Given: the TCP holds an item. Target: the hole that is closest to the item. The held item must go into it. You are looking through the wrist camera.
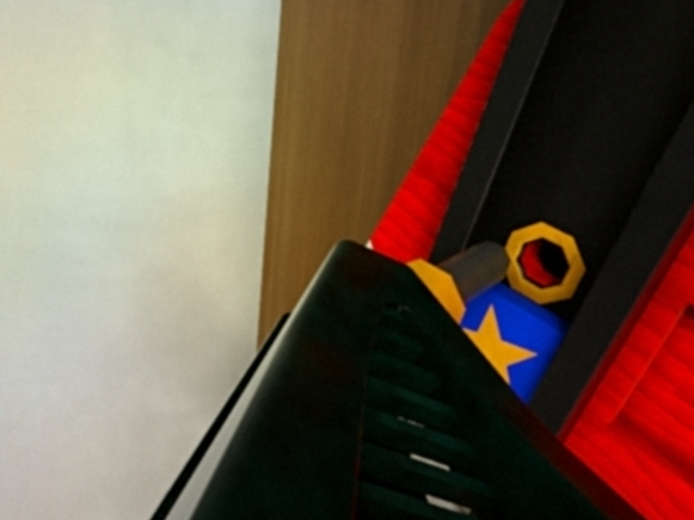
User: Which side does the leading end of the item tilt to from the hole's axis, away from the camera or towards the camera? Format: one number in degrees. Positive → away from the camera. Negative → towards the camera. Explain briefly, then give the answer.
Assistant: Leading end at [494, 258]
20 mm back along its center line: [450, 284]
If it were straight, that would be at [443, 273]
The difference has a component of 2.1 px towards the camera
At about 4.04 px/mm, that's 2.1 / 4.04 = 0.5 mm
Its rear end leans asin(0.5 / 20) = 1° that way, so its leading end points away from the camera
=> +1
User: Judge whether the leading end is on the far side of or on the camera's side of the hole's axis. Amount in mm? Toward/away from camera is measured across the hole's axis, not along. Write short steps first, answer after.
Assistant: Leading end at [494, 258], hole at [540, 263]
Gap along the axis ≈ 9.5 mm
Pushed straight in, it lands at [515, 251]
Its miss has a component of 18.7 px away from the camera
Scale that way ≈ 4.04 px/mm
Offset = 18.7 / 4.04 = 4.6 mm
=> far side, 4.6 mm
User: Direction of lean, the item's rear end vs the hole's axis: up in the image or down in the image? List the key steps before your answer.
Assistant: Leading end at [494, 258]
20 mm back along its center line: [450, 284]
If it were straight, that would be at [443, 273]
The difference has a component of 13.4 px down in the image
At about 4.91 px/mm, that's 13.4 / 4.91 = 2.7 mm
Its rear end leans asin(2.7 / 20) = 8° that way, so its leading end points up in the image
=> down
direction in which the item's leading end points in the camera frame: [0.73, -0.24, 0.64]
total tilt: 8°
